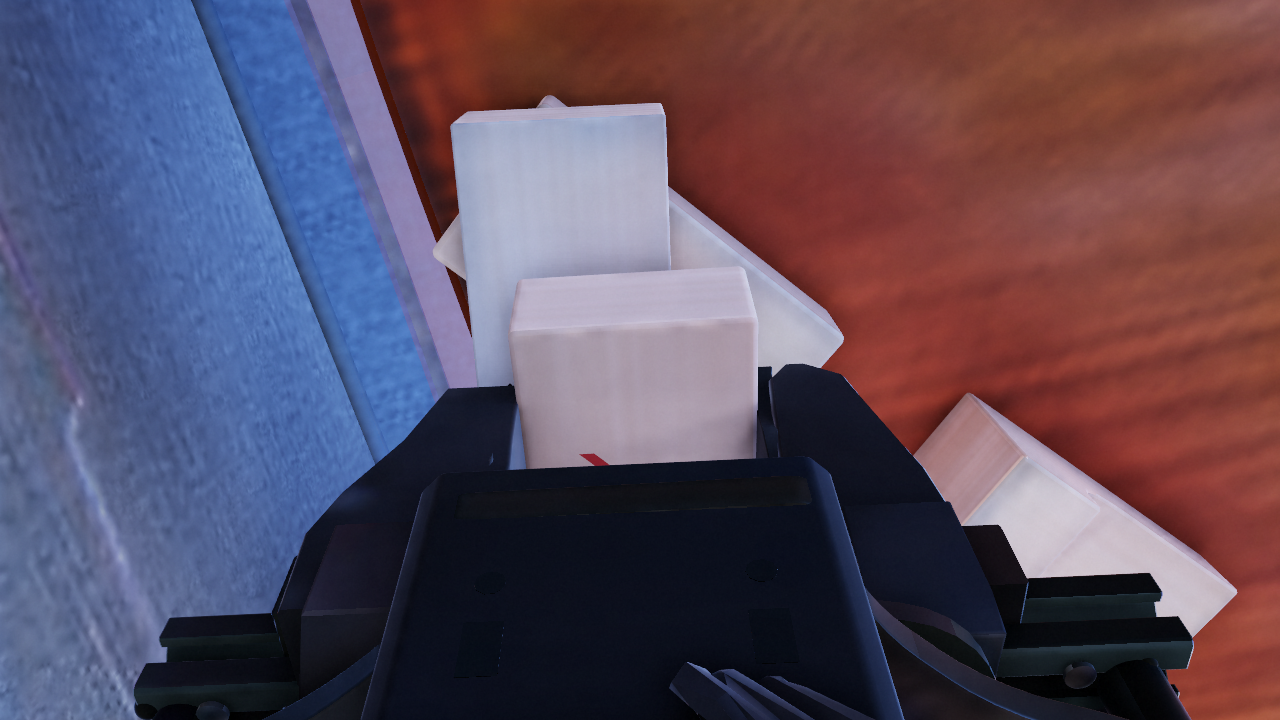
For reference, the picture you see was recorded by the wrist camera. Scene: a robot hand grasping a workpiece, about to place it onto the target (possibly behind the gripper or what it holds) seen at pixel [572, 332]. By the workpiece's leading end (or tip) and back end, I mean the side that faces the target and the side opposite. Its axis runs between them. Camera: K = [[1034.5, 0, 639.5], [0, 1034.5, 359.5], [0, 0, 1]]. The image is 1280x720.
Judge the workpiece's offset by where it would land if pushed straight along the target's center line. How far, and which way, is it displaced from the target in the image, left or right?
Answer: 10.5 mm right
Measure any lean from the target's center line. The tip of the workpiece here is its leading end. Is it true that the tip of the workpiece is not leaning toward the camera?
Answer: No
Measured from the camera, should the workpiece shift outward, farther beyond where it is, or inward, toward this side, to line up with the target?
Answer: Inward
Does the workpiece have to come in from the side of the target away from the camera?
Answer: Yes
